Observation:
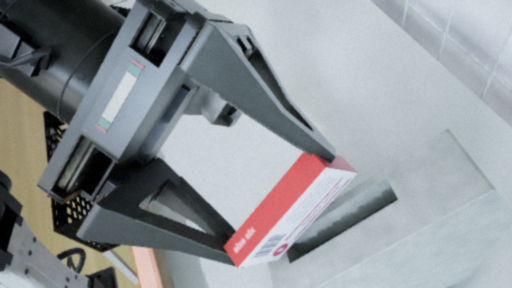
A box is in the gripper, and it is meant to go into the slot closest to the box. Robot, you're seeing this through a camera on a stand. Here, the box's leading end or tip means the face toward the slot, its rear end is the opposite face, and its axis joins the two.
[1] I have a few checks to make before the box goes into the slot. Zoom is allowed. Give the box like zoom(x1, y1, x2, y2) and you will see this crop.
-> zoom(230, 28, 490, 288)
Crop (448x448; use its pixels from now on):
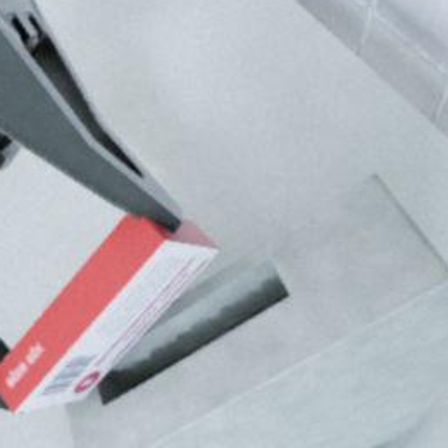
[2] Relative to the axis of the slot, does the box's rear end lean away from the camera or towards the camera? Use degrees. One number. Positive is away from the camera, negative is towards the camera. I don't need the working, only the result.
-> -16
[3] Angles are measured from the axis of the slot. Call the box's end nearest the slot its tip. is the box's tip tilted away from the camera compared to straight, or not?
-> yes
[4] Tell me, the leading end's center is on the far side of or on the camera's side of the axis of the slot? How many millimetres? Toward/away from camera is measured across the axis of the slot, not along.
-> 13.8 mm to the far side
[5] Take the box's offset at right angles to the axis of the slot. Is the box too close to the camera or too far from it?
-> Too far
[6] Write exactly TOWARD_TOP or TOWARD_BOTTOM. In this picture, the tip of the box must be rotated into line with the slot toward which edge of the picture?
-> TOWARD_BOTTOM
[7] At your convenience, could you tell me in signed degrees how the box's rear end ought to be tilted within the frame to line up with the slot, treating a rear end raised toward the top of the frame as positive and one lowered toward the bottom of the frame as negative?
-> +14°
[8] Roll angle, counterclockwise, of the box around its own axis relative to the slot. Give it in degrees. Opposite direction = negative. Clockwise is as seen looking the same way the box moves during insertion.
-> 13
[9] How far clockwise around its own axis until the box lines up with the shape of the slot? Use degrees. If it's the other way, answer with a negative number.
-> 13
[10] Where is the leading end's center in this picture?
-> (135, 312)
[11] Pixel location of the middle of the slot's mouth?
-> (183, 334)
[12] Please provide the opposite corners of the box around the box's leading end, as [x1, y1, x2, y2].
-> [59, 219, 221, 400]
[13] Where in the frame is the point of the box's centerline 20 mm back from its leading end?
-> (102, 313)
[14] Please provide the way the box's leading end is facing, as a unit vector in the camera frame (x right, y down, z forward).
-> [0.57, 0.12, 0.81]
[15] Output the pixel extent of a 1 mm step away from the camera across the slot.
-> 2.8
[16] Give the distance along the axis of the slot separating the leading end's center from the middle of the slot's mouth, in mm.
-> 7.4
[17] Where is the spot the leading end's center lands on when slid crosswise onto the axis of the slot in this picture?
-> (169, 326)
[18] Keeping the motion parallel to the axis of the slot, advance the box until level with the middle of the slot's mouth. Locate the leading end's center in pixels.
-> (148, 320)
